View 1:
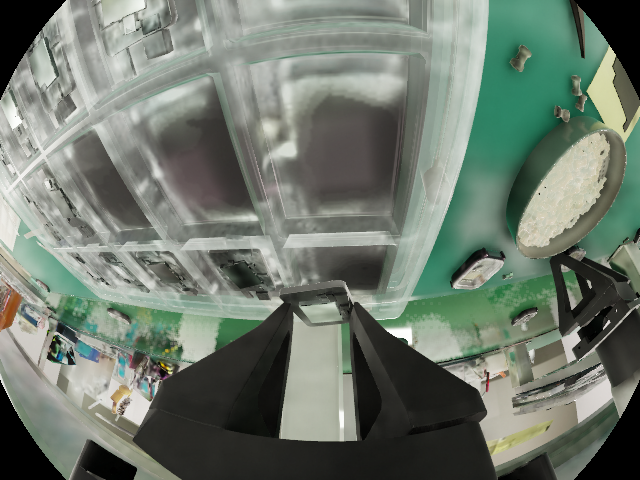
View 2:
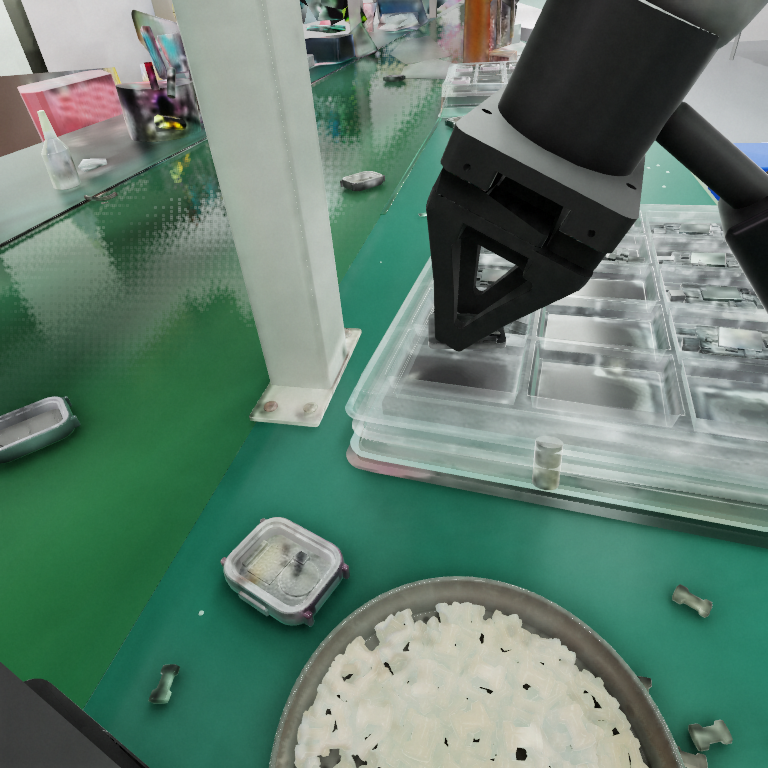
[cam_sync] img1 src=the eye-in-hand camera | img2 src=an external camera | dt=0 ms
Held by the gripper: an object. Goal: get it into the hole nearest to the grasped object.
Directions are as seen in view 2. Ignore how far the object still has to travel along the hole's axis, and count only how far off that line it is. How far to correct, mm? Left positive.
3.1 mm
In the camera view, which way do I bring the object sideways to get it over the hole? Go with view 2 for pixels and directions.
To the left
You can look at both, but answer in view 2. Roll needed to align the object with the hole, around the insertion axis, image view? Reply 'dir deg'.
cw 14
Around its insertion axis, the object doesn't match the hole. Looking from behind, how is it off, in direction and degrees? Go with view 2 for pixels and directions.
Counter-clockwise by 14°
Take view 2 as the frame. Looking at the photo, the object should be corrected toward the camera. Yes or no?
Yes
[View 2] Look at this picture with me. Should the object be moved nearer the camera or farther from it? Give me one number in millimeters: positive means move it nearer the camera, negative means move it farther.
+8.4 mm
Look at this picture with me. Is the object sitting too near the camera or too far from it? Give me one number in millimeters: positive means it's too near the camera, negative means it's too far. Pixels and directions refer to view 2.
-8.4 mm
